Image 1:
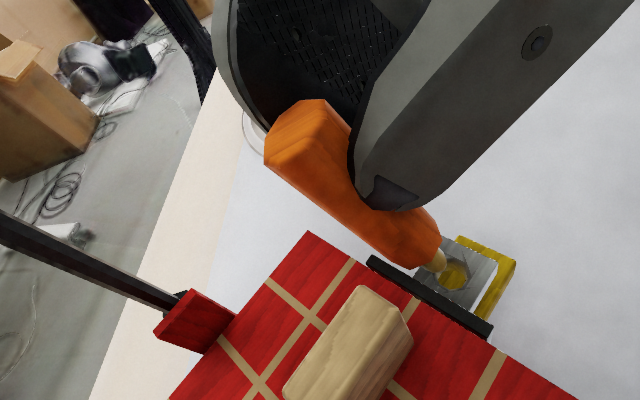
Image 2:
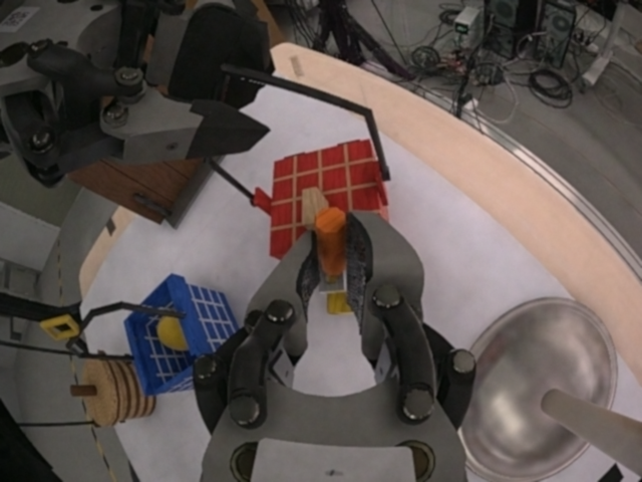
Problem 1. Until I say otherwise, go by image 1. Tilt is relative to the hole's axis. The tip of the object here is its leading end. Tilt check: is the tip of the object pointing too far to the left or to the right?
right
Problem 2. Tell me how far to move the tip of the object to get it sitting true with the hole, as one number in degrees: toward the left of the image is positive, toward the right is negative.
19°
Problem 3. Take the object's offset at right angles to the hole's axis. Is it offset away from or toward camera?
Away
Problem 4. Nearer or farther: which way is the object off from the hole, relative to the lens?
Farther
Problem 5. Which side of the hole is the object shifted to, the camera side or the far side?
The far side, 2 mm.
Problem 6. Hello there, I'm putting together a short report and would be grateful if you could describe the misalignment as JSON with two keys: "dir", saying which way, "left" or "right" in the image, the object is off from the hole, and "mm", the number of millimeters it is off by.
{"dir": "left", "mm": 2}
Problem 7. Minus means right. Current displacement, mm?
2 mm
